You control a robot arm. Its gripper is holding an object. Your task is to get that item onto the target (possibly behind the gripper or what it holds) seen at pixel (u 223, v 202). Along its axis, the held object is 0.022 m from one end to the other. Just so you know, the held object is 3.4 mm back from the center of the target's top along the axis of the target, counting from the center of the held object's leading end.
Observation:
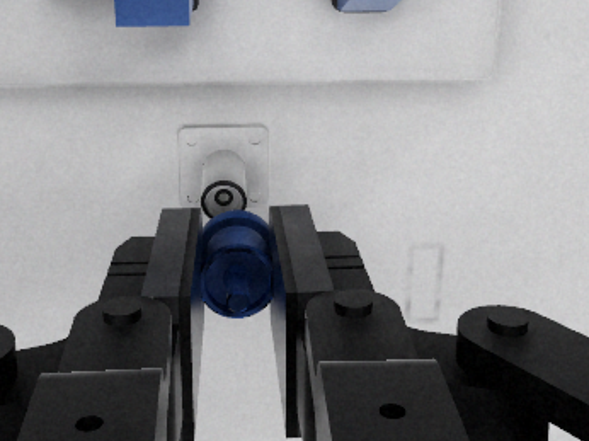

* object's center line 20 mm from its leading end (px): (237, 296)
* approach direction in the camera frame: [-0.06, -0.31, 0.95]
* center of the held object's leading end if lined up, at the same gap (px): (223, 211)
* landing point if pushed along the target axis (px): (236, 237)
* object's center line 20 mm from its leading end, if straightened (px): (238, 306)
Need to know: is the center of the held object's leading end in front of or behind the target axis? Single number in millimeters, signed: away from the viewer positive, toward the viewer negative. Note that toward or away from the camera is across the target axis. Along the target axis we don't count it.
7
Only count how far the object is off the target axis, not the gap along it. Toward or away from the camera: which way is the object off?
Away from the camera
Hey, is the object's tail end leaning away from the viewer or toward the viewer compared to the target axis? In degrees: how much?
toward, 5°
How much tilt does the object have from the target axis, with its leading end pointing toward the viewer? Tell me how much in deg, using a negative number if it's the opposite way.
-5
